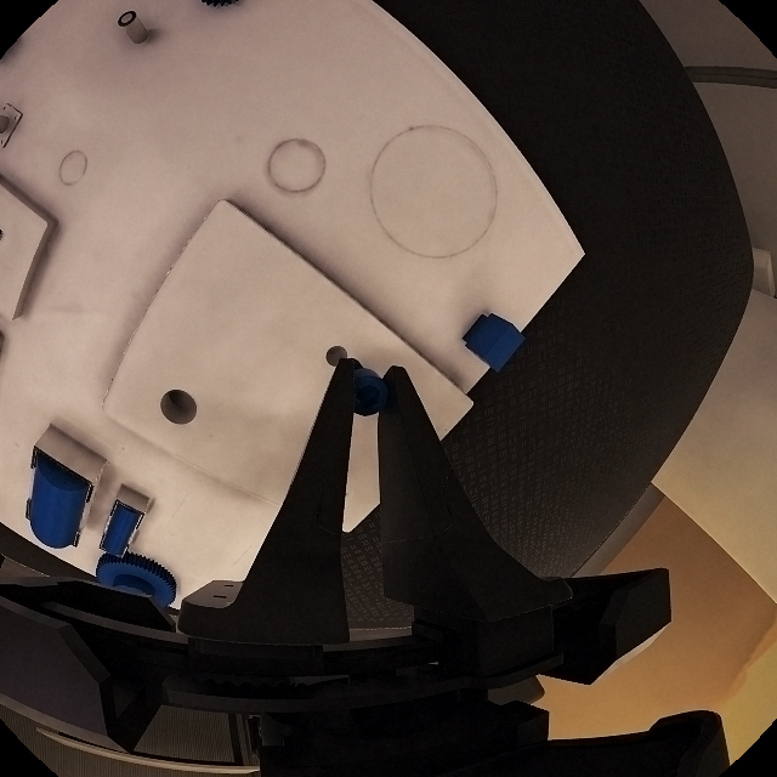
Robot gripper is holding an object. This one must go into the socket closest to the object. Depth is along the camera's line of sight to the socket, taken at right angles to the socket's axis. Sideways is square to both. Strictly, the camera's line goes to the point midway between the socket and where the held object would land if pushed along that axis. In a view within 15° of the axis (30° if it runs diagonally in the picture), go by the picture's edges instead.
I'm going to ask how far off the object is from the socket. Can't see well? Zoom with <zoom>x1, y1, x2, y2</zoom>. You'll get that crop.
<zoom>270, 300, 410, 440</zoom>
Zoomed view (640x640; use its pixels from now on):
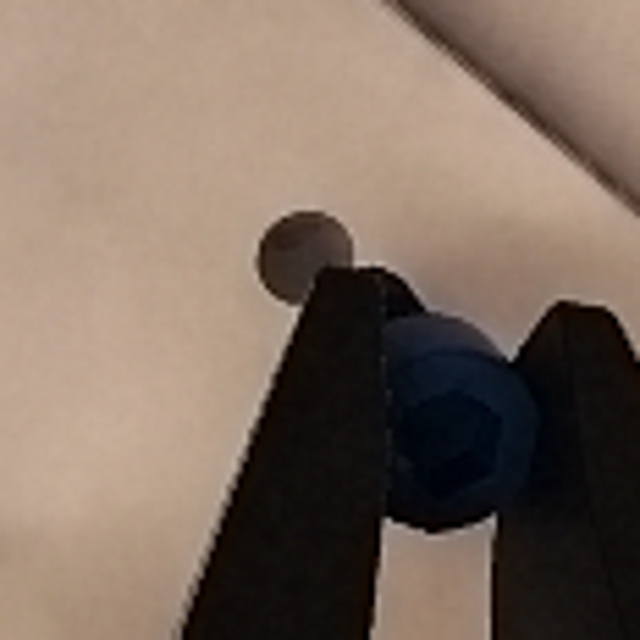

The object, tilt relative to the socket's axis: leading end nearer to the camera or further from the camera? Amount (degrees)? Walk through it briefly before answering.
If it were straight, the object would be seen about 26° from end-on
It's seen about 21° from end-on
Its rear end leans 26 - 21 = 5° nearer to the camera, so its leading end points further from the camera
So: further, 5 degrees

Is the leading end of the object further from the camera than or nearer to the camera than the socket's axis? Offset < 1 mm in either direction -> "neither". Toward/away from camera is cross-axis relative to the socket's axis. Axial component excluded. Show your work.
Leading end at x=365, y=314, socket at x=306, y=258
Gap along the axis ≈ 19.4 mm
Pushed straight in, it lands at x=322, y=230
Its miss has a component of 18.3 px nearer to the camera
Scale that way ≈ 10.11 px/mm
Offset = 18.3 / 10.11 = 1.8 mm
So: nearer
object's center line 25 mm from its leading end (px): x=438, y=427
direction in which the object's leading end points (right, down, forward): [-0.29, -0.35, 0.89]
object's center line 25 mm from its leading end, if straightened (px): x=440, y=462
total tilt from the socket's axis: 6 degrees
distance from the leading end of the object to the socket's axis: 3.1 mm
